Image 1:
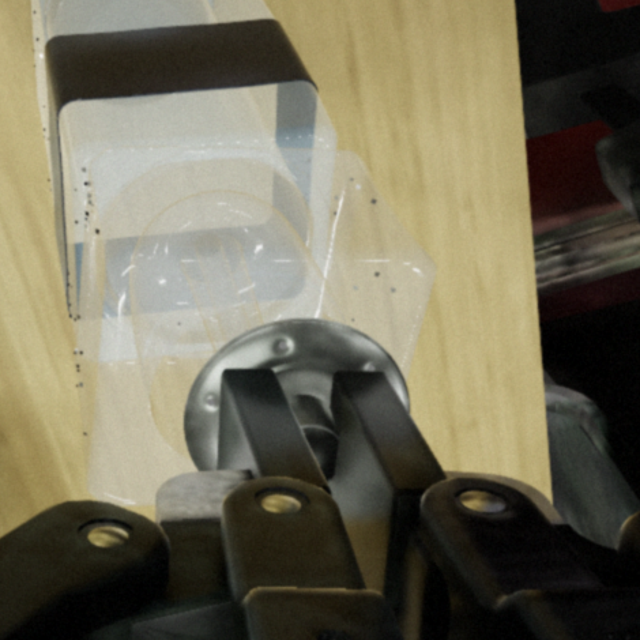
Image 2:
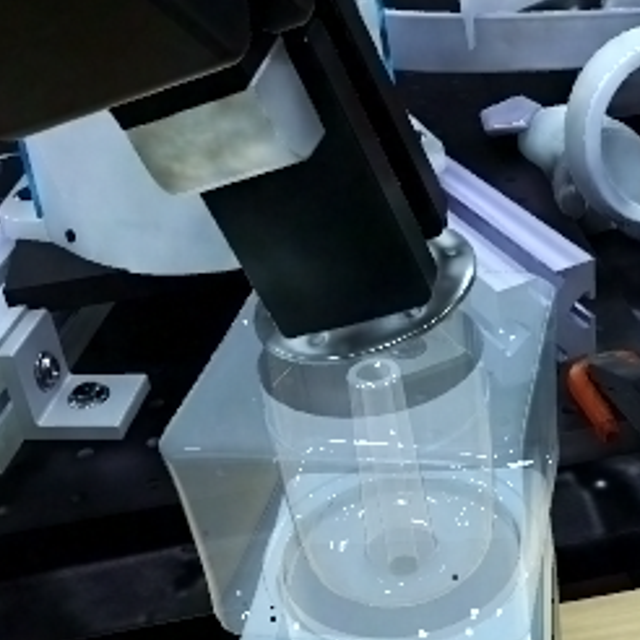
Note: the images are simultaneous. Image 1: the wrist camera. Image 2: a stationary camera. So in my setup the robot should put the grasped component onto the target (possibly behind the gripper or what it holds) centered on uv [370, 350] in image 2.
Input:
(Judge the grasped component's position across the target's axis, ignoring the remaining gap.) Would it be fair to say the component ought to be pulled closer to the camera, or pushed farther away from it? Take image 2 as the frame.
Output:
pulled
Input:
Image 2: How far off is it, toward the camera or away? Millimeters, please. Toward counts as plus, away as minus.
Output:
-4 mm
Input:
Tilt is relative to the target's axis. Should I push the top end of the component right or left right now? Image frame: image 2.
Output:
Right
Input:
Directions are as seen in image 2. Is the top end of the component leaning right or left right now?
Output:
Left
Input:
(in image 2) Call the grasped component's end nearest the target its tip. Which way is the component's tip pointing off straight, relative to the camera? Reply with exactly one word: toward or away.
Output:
away
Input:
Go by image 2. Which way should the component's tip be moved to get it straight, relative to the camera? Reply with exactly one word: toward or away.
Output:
toward
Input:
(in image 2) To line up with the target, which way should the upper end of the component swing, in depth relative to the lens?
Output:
Away from the lens
